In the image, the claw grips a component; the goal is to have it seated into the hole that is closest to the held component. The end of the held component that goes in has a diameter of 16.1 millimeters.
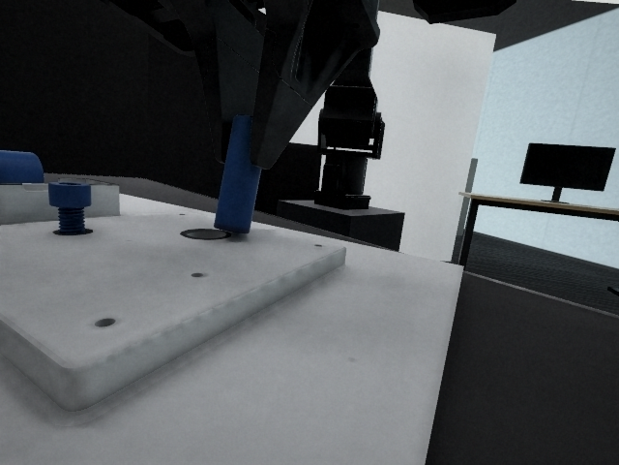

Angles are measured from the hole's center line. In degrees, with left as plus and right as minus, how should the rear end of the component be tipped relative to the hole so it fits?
+8°
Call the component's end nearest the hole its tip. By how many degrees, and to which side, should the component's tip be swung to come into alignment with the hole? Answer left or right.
8 degrees, right
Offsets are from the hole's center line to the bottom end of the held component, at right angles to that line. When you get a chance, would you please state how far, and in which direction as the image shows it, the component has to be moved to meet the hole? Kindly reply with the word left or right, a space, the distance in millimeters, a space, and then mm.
left 10.8 mm
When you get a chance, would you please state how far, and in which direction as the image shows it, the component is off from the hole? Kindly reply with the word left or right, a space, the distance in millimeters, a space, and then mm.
right 10.8 mm
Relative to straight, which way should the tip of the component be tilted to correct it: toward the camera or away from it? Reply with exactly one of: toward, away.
away
